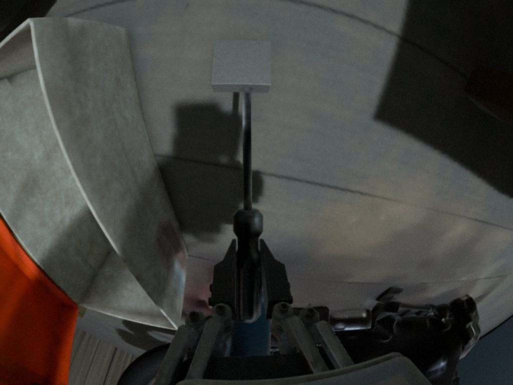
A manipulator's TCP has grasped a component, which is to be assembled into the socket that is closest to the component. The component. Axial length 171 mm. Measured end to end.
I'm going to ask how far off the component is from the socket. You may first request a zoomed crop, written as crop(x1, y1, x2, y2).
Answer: crop(190, 70, 290, 170)
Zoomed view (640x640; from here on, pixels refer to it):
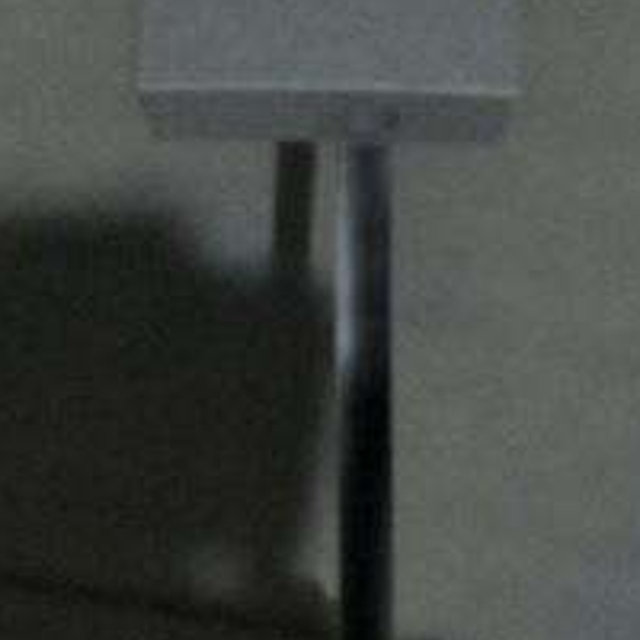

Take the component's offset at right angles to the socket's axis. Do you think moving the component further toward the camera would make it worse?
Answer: No

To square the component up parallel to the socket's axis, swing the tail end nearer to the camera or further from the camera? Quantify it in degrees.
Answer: Nearer, 3.6°

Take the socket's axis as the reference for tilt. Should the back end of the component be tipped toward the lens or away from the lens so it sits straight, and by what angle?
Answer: Toward the lens, 3.6°
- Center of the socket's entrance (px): (366, 119)
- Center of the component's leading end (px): (364, 143)
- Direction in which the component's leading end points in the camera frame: [0.01, -0.99, -0.15]
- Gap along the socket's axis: 2.0 mm
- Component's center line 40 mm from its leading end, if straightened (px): (358, 518)
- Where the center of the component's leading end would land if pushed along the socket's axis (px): (365, 126)
